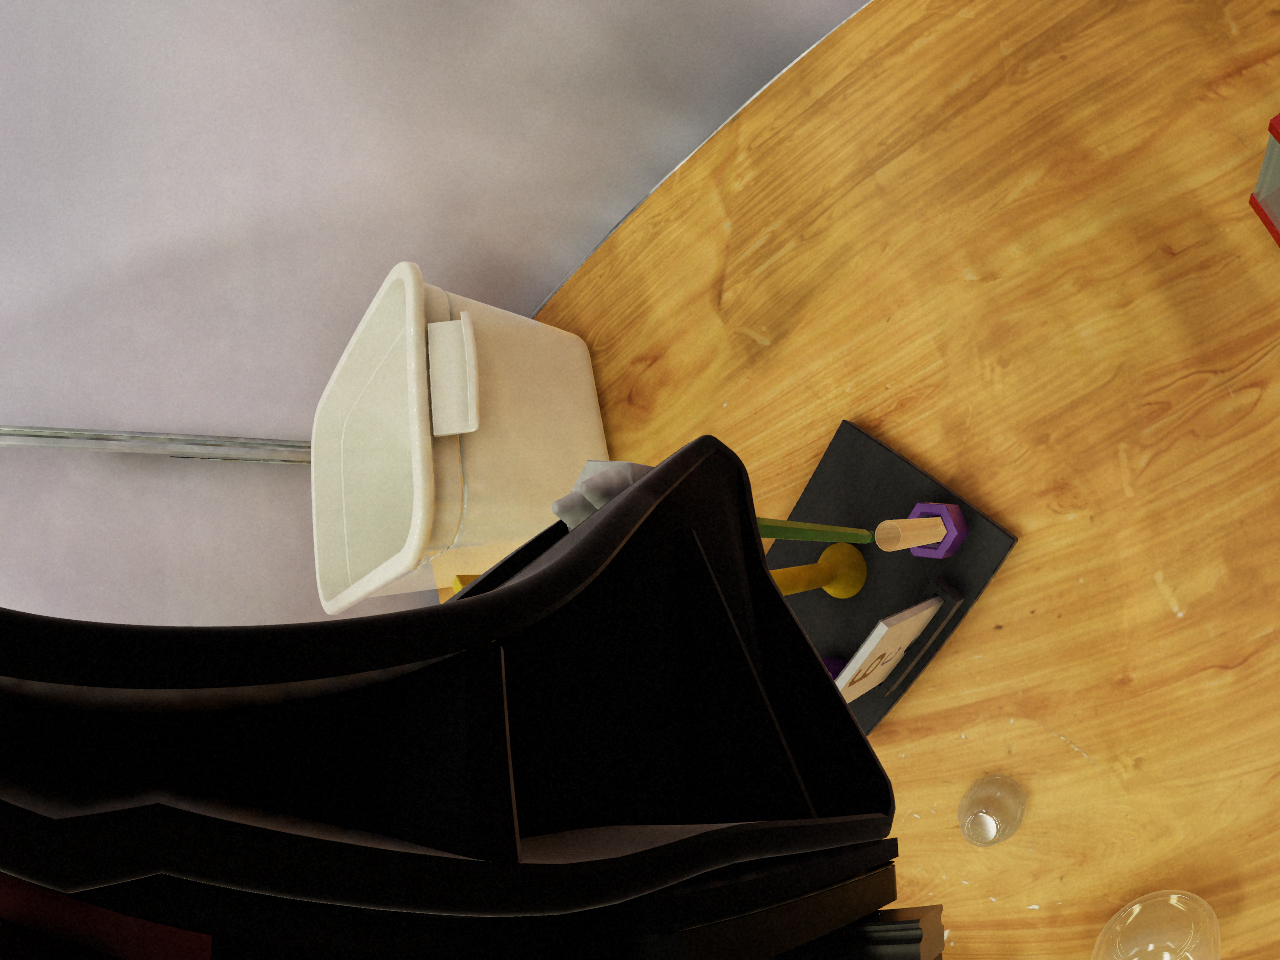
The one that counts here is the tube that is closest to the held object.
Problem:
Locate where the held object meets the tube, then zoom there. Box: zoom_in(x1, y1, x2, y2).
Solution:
zoom_in(830, 500, 930, 600)
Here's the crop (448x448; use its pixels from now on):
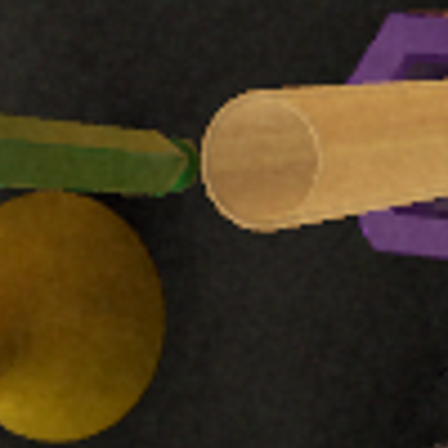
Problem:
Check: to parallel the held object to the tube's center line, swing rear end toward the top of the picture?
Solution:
No
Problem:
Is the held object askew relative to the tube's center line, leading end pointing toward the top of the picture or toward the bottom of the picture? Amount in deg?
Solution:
4° down
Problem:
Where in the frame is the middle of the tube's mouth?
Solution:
(262, 160)
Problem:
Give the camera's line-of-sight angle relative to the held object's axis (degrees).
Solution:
20
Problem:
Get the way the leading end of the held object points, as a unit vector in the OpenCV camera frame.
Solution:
[0.67, 0.11, 0.73]
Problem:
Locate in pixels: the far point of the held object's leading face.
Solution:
(159, 167)
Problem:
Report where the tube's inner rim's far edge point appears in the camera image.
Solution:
(209, 166)
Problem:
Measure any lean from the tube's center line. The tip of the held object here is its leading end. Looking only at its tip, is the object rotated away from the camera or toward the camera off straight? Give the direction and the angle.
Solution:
Away from the camera, 5°
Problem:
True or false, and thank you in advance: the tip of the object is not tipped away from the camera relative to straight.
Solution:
False
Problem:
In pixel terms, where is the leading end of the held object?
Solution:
(182, 165)
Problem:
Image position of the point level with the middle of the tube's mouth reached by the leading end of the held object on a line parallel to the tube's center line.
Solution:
(246, 158)
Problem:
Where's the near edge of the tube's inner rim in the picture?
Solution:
(316, 154)
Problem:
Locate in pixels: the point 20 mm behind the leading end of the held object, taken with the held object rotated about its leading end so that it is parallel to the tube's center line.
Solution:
(81, 176)
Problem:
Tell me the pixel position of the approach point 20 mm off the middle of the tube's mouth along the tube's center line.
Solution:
(174, 170)
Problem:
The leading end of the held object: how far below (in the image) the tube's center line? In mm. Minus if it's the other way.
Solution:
-0.4
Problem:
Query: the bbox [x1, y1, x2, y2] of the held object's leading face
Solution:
[159, 140, 206, 190]
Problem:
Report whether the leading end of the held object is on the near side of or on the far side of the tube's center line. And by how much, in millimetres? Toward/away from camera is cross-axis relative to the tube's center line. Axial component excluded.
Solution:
1.6 mm to the far side
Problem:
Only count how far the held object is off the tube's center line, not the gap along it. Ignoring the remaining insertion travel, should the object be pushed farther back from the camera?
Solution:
No.
